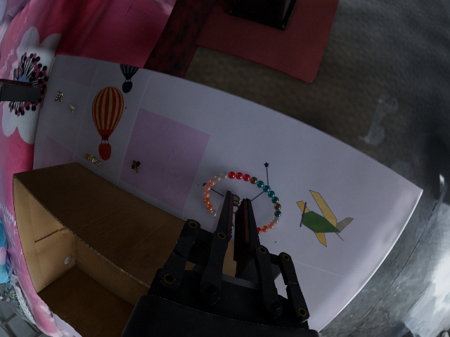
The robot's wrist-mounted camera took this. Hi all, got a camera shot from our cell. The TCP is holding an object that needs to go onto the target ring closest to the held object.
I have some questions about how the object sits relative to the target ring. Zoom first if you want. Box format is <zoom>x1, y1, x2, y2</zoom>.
<zoom>200, 150, 300, 250</zoom>
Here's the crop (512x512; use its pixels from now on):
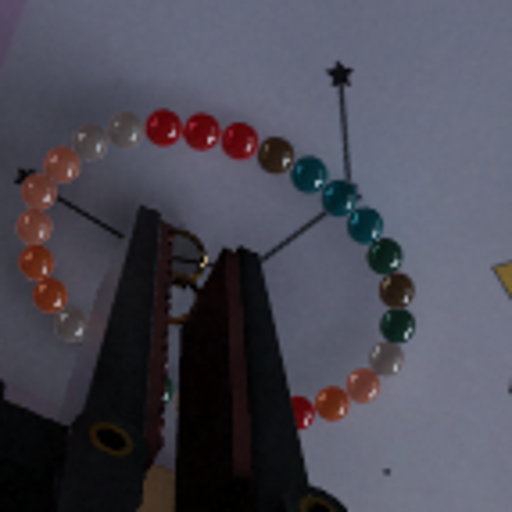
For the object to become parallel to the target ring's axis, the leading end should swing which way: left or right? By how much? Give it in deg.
Can't tell exactly from this view: probably between 1° left and 41° right. I'd look again from closer, or from another side.
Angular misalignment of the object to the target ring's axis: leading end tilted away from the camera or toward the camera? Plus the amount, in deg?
Can't tell exactly from this view: somewhere between 30° toward and 12° away. I'd look again from closer, or from another side.
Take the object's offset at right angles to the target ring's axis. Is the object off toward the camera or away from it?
away
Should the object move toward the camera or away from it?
toward
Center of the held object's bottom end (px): [168, 295]
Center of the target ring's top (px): [176, 261]
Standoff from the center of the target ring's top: 0.011 m
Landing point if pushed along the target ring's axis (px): [175, 277]
